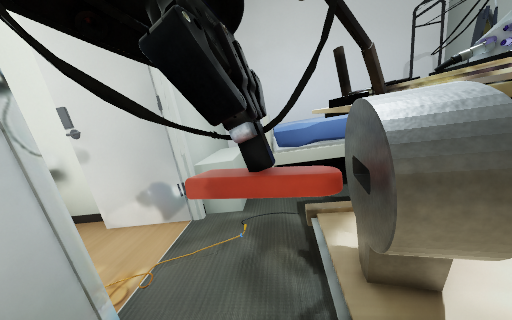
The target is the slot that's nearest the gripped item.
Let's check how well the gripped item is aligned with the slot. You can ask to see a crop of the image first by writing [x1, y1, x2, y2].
[150, 20, 450, 320]
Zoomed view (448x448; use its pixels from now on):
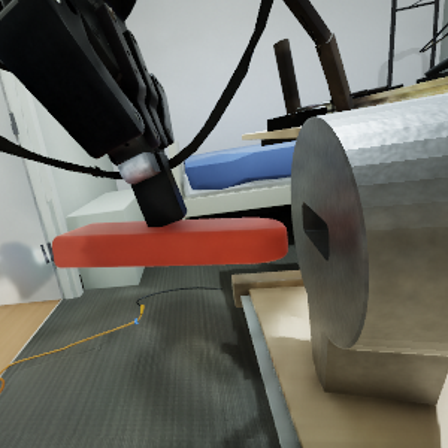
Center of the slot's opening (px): (313, 227)
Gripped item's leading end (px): (286, 237)
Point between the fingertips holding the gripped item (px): (169, 221)
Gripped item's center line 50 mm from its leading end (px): (183, 240)
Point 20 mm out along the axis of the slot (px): (268, 230)
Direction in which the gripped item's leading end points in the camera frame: [0.95, -0.07, -0.30]
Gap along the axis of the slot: 12.7 mm
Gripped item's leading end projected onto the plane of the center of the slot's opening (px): (316, 235)
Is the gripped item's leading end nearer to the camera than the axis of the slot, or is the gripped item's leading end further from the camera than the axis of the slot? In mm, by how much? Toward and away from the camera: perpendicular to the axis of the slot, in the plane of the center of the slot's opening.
Hard to tell from this view: somewhere between 11.0 mm nearer and 0.0 mm. A closer look or another angle would help.
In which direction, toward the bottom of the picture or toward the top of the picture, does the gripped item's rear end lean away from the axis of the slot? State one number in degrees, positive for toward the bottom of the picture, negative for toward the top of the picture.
-1
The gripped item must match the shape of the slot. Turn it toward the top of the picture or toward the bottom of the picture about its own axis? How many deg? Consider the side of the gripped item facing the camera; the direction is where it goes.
Down, 8°
